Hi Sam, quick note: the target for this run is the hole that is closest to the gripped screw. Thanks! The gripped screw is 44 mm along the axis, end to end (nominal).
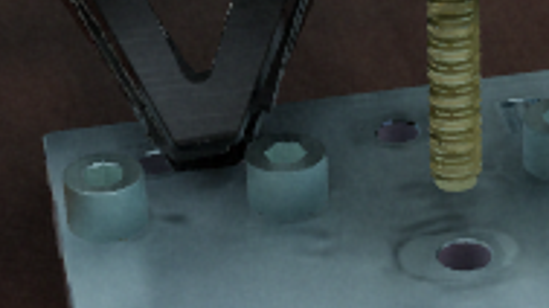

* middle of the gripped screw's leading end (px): [455, 182]
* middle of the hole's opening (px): [465, 254]
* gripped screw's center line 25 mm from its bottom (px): [453, 30]
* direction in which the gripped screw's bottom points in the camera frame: [0.02, 0.89, 0.45]
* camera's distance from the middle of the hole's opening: 45.6 cm
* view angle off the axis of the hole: 56.7 degrees
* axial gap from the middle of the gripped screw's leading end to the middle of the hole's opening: 8 mm
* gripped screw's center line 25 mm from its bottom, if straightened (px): [451, 38]
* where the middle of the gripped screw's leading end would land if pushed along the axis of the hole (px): [456, 225]
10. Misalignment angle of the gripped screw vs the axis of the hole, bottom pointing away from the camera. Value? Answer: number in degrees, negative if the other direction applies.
-6.4
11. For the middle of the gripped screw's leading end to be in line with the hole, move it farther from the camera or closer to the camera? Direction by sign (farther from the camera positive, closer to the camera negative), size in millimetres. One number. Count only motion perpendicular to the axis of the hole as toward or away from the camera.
-8
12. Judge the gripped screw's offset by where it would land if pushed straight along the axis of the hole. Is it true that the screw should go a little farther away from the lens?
No
